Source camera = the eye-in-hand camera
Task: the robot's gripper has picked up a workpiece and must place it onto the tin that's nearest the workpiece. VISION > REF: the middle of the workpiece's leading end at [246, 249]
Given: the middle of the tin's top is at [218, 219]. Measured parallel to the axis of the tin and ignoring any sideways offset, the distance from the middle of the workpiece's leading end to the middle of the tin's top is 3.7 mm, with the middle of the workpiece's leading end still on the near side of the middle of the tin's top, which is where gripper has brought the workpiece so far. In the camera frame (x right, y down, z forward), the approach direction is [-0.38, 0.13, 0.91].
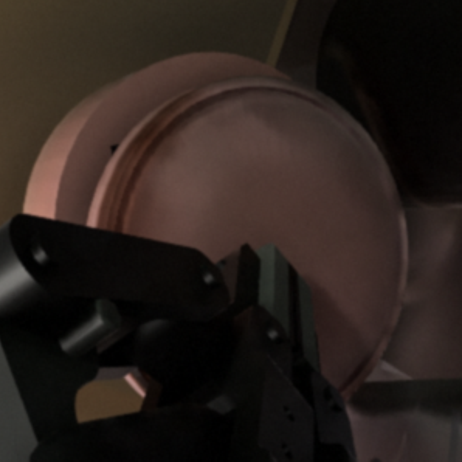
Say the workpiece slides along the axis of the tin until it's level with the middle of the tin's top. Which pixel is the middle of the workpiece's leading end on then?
[240, 249]
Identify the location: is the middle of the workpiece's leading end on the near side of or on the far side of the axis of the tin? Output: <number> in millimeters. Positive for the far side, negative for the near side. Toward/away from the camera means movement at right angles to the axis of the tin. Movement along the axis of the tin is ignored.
+6.5
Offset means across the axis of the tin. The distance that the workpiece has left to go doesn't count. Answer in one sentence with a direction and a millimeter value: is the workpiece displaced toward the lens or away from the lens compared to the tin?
It is displaced 6.5 mm away from the lens.
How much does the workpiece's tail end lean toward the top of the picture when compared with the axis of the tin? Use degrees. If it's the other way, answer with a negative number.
+1
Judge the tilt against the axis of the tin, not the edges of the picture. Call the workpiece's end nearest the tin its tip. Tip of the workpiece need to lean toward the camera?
No
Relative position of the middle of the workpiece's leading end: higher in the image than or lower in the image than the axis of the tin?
lower
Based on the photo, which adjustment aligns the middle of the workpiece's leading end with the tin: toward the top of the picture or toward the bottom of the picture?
up
